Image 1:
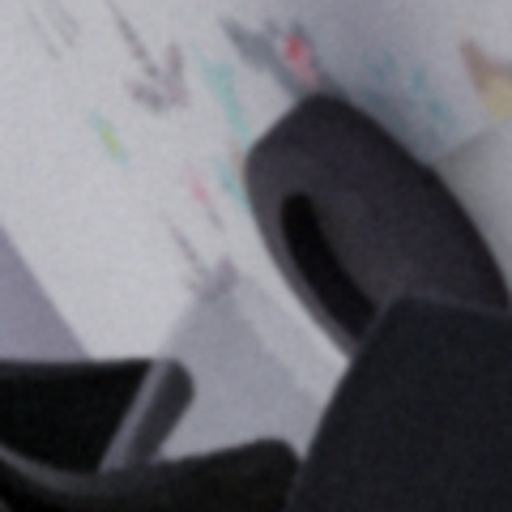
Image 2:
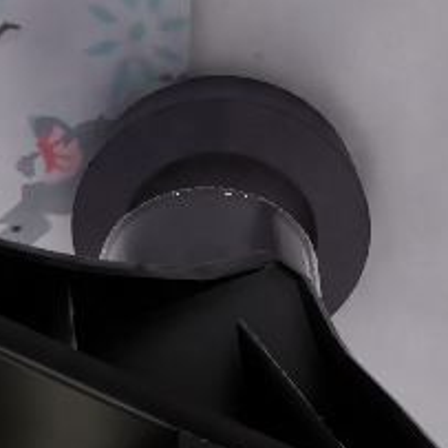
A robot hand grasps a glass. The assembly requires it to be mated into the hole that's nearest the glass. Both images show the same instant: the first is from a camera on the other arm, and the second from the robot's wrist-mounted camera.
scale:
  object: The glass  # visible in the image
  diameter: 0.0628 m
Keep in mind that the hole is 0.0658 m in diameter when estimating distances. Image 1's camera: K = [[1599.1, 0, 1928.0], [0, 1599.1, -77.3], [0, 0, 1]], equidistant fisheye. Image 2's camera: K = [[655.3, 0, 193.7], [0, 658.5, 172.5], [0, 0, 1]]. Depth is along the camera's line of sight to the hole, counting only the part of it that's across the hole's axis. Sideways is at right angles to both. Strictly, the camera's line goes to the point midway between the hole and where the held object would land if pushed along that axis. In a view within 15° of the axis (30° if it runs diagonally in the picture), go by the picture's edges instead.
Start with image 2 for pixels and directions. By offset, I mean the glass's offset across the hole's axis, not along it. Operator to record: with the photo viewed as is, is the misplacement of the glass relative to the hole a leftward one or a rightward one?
Leftward
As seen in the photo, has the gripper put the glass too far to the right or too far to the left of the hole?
It has put it too far to the left.
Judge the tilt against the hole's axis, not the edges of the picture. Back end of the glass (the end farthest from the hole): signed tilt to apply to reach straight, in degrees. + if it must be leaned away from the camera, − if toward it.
-7°
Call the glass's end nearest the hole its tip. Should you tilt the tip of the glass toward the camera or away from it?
away
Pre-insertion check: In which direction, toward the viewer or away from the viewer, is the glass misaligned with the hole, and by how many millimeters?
Toward the viewer, 7.5 mm
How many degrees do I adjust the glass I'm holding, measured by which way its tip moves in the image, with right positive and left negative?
2°
